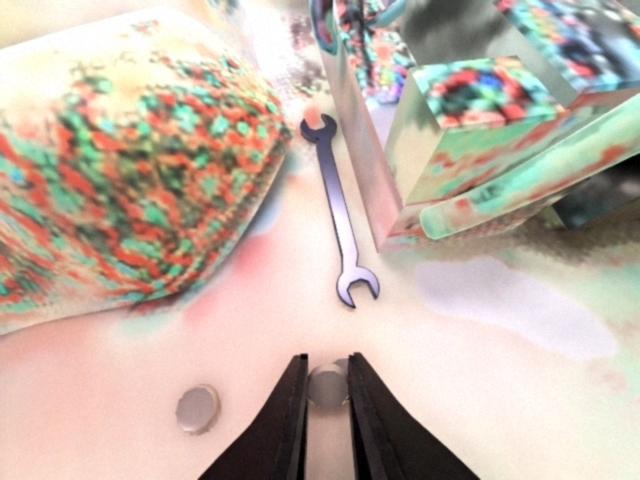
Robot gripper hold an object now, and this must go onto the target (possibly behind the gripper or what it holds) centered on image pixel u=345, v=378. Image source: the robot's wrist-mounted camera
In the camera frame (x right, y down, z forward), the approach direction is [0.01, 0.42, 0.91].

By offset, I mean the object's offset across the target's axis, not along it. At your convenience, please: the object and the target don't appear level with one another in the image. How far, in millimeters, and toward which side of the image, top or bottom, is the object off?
Toward the bottom, 0.6 mm

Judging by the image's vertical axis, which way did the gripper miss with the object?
Down

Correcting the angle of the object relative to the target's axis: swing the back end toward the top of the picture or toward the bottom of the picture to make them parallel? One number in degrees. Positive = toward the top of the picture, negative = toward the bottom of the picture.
28.7

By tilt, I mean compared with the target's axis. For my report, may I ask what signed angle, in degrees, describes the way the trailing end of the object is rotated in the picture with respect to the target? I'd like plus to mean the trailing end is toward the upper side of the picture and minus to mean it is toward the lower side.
-28.7°
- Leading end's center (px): (327, 381)
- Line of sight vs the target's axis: 7.1 deg
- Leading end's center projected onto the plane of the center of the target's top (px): (327, 380)
